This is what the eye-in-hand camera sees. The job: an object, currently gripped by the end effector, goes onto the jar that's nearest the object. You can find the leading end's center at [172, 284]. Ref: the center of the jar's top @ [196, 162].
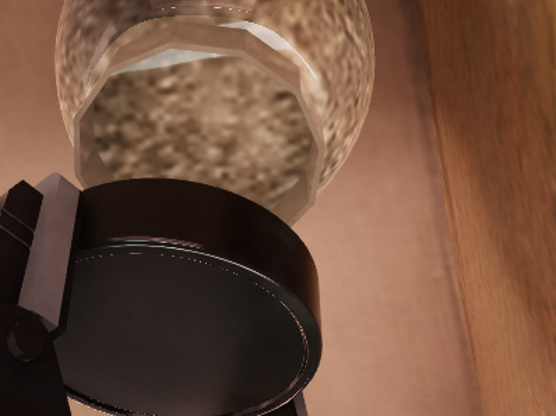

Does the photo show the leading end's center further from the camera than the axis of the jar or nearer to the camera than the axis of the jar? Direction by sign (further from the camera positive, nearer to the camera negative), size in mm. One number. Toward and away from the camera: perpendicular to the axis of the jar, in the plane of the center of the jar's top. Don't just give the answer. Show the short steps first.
Leading end at [172, 284], jar at [196, 162]
Gap along the axis ≈ 16.7 mm
Pushed straight on, it lands at [181, 237]
Its miss has a component of 76.2 px further from the camera
Scale that way ≈ 3.4 px/mm
Offset = 76.2 / 3.4 = 22.4 mm
Answer: +22.4

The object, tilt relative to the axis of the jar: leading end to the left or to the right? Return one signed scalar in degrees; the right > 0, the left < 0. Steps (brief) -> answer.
Leading end at [172, 284]
10 mm back along its center line: [165, 322]
If it were straight, that would be at [165, 316]
The difference has a component of 1.7 px to the right
At about 4.72 px/mm, that's 1.7 / 4.72 = 0.4 mm
Its rear end leans asin(0.4 / 10) = 2° that way, so its leading end points to the left
Answer: -2

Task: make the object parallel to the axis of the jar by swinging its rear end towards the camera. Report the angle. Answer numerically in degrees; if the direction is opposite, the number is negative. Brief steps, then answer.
If it were straight, the object would be seen about 43° from end-on
It's seen about 53° from end-on
Its rear end leans 53 - 43 = 10° further from the camera, so its leading end points nearer to the camera
Answer: +10

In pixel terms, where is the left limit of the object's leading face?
[27, 258]

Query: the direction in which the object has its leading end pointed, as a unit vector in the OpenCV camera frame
[0.08, -0.63, 0.77]
